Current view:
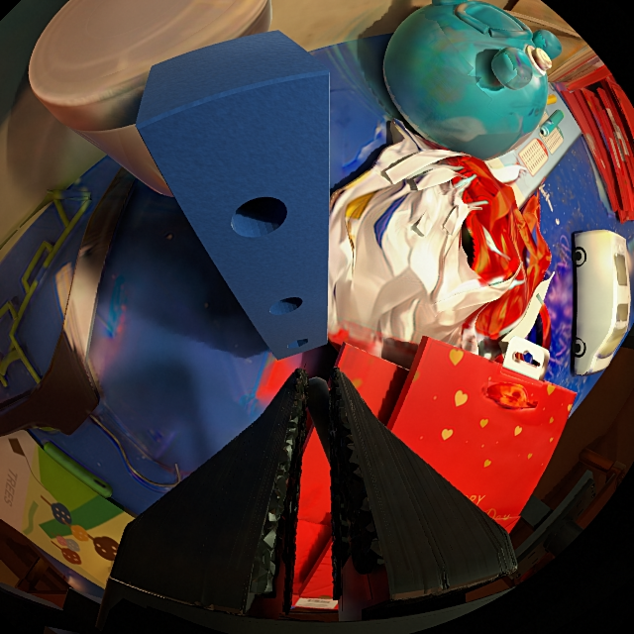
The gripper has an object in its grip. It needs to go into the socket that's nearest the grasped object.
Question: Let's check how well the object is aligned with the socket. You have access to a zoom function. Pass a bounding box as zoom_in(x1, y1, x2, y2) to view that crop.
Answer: zoom_in(190, 270, 390, 470)
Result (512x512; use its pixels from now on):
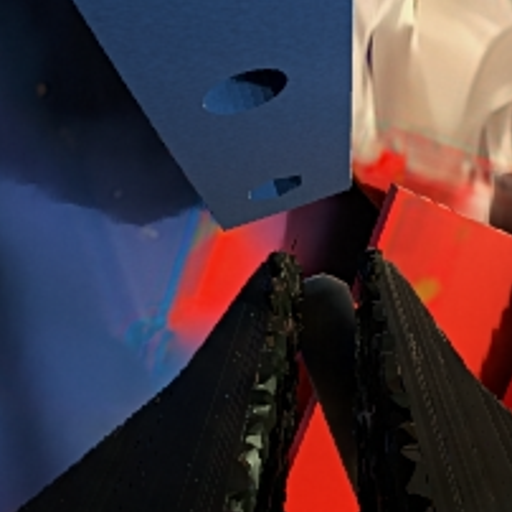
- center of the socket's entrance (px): (245, 92)
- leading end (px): (309, 279)
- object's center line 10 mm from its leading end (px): (333, 345)
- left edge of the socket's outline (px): (203, 106)
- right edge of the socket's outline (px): (287, 78)
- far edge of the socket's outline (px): (251, 108)
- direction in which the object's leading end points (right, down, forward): [-0.34, -0.94, 0.09]
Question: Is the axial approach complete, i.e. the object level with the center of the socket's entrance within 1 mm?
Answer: no
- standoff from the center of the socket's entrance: 28 mm
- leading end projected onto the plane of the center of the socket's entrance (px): (248, 103)
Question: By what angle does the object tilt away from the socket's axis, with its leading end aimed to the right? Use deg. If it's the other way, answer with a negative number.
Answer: -1
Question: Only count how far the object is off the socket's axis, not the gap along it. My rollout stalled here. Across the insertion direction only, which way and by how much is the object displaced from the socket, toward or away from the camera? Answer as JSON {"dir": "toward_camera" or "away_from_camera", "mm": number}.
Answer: {"dir": "away_from_camera", "mm": 4}
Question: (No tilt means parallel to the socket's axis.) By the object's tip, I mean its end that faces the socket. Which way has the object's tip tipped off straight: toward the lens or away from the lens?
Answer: Toward the lens, by 15°.
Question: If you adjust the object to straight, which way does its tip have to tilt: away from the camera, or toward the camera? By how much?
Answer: Away from the camera, 15 degrees
